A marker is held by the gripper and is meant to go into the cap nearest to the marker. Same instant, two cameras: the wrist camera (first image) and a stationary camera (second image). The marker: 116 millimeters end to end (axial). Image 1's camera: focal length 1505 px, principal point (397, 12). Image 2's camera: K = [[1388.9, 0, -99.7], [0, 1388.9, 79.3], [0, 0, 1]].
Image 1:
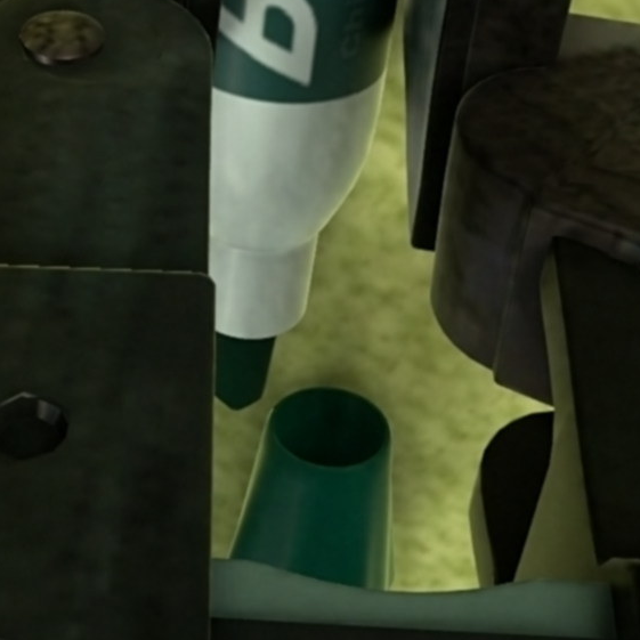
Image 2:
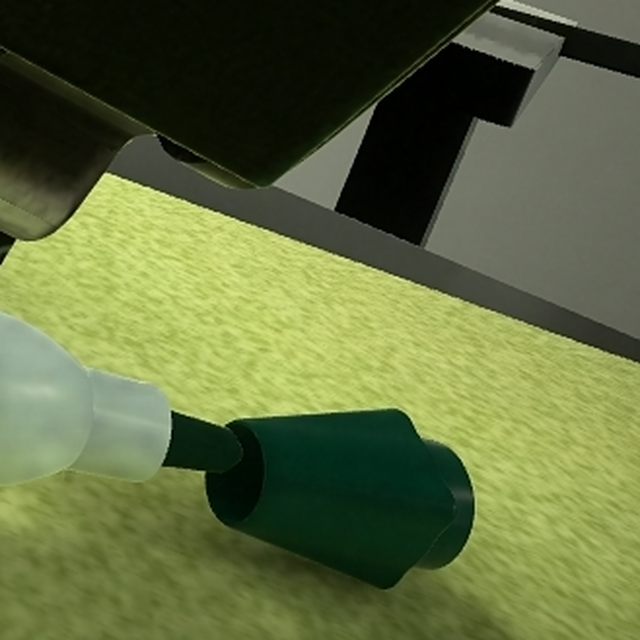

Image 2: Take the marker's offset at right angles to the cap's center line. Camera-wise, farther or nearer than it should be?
Nearer
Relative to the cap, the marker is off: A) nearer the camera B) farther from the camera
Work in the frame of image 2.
A
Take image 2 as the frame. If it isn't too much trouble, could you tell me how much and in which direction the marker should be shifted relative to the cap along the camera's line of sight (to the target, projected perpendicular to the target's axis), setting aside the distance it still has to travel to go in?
12 mm away from the camera
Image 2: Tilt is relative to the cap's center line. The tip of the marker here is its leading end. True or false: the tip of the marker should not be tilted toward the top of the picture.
False
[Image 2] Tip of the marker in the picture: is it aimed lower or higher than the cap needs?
lower
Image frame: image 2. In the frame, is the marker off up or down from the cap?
up
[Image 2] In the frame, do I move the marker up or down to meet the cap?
down
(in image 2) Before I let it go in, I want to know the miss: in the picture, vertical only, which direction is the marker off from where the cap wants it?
Up
